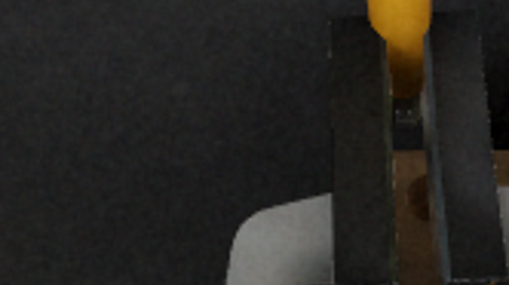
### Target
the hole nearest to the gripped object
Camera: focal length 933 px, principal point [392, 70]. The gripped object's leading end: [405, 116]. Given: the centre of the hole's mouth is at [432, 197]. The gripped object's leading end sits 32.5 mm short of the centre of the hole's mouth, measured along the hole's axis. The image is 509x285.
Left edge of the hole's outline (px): [406, 201]
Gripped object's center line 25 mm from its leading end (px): [399, 17]
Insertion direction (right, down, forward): [0.10, 0.54, 0.84]
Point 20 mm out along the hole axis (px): [425, 144]
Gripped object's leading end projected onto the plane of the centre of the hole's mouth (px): [421, 207]
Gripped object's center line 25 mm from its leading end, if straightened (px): [388, 17]
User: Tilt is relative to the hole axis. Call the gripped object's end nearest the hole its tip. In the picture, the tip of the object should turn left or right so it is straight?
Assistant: right
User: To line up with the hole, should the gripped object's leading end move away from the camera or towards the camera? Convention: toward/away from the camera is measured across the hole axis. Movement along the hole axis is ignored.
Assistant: Away
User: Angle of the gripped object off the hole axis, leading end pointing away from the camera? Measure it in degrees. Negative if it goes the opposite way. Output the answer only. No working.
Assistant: 1
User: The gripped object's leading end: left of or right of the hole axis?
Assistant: Left
